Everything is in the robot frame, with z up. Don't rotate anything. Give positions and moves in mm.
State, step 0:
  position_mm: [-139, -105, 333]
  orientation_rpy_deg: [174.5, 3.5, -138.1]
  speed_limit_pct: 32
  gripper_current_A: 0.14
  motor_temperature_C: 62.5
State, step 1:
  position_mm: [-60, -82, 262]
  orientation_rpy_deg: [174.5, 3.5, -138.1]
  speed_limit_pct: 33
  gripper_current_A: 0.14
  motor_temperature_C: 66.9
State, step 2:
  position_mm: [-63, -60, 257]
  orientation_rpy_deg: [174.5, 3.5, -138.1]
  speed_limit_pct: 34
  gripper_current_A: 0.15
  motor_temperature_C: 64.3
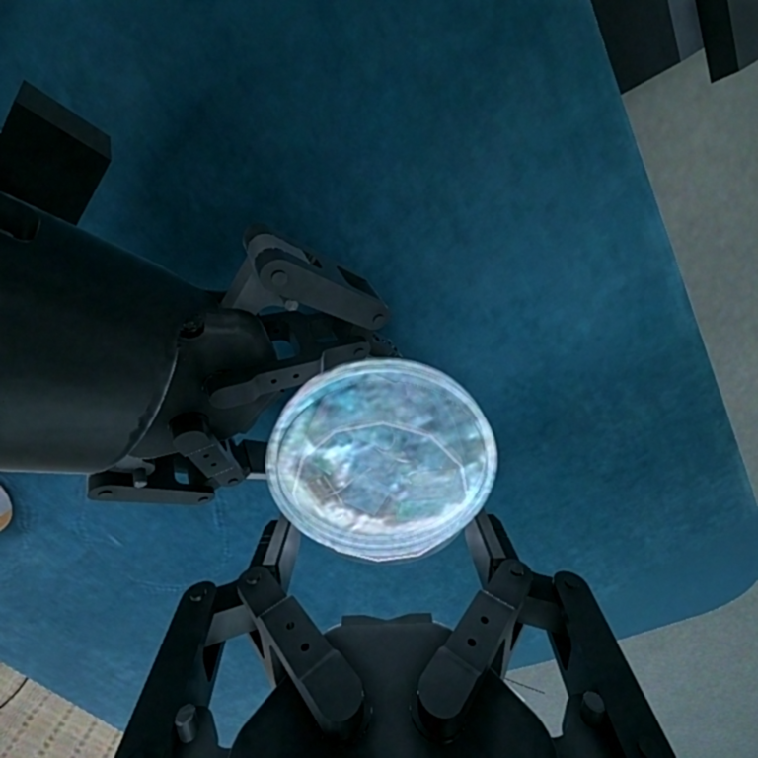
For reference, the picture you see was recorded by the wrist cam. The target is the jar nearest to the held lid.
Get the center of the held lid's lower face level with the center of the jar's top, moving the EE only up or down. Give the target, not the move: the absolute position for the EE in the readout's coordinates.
[-63, -60, 248]

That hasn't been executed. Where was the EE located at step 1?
[-60, -82, 262]

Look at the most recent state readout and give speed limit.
34%

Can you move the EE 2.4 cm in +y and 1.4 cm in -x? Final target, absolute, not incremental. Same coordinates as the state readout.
[-77, -36, 257]
